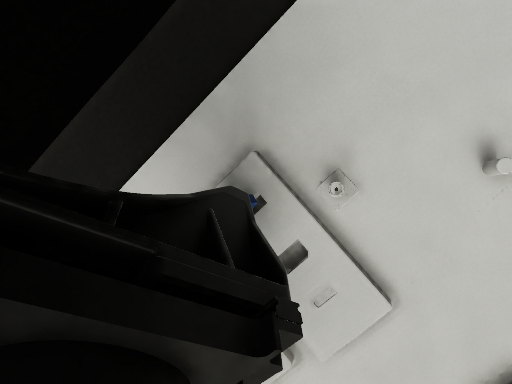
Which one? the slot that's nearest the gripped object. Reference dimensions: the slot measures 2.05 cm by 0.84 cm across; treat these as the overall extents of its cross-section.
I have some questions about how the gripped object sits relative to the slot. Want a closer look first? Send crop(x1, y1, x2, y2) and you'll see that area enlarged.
crop(210, 160, 310, 260)
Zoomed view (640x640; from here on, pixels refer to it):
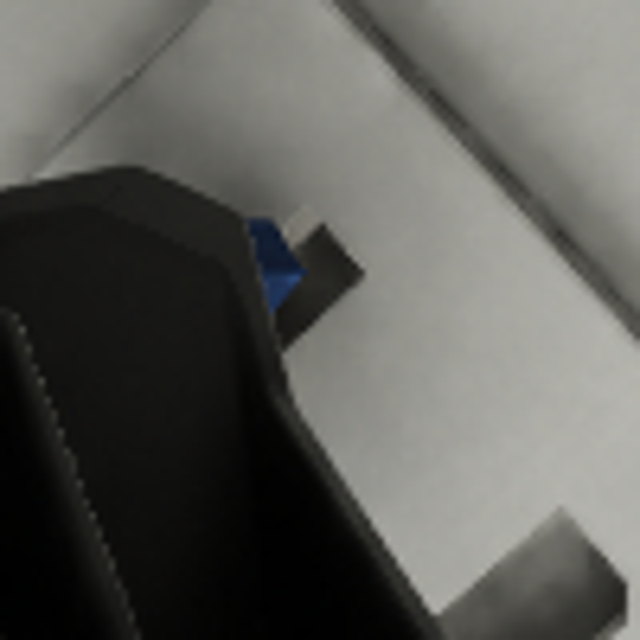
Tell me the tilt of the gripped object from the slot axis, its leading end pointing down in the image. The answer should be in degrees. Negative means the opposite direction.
+4
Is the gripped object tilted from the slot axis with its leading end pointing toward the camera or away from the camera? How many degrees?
Toward, 28°
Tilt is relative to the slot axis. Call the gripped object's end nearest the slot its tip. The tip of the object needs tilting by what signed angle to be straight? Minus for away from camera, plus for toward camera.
-28°
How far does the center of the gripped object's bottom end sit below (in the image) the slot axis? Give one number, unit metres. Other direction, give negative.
-0.0004
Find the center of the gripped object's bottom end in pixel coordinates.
(237,310)
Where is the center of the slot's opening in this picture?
(258,313)
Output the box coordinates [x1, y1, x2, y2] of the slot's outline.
[153, 205, 366, 419]
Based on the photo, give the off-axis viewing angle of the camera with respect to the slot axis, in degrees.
18°
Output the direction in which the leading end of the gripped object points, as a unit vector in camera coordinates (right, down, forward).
[0.70, 0.02, 0.71]
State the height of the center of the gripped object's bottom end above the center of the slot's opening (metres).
0.0050 m
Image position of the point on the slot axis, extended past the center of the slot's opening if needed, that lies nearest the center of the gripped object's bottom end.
(241,315)
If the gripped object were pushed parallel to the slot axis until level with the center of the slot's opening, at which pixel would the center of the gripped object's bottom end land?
(254,308)
